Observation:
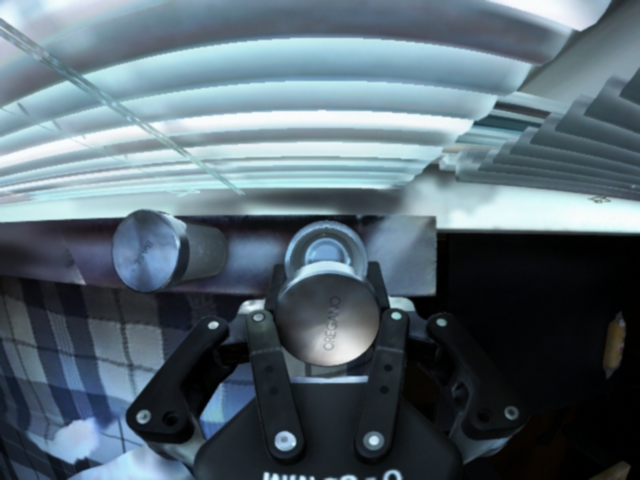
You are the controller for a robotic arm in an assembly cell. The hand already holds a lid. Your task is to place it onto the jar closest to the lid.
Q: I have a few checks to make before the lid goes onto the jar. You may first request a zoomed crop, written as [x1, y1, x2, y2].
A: [230, 200, 490, 460]
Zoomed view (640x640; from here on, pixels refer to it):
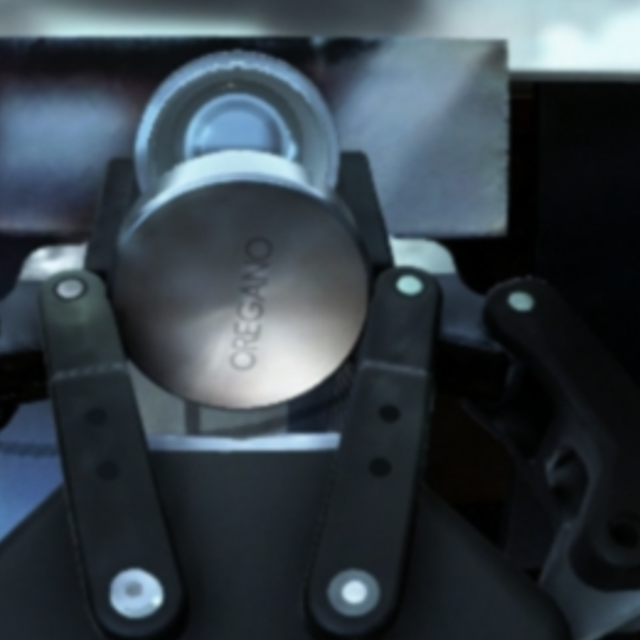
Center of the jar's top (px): (237, 158)
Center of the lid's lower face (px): (239, 268)
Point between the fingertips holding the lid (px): (236, 182)
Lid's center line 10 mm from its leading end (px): (240, 293)
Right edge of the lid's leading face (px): (362, 266)
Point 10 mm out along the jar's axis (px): (237, 160)
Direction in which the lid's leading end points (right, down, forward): [0.00, -0.21, 0.98]
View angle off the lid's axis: 24°
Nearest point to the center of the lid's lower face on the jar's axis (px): (237, 160)
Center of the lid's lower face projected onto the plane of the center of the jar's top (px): (239, 260)
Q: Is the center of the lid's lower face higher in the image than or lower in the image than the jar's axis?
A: Lower
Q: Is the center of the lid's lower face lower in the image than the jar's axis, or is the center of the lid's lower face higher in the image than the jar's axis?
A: Lower
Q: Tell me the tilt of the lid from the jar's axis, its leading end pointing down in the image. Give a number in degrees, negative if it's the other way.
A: -14
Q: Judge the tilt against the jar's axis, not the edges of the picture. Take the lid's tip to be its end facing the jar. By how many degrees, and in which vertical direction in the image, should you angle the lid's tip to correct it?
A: 14° down
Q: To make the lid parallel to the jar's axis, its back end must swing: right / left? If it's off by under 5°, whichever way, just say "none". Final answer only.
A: none
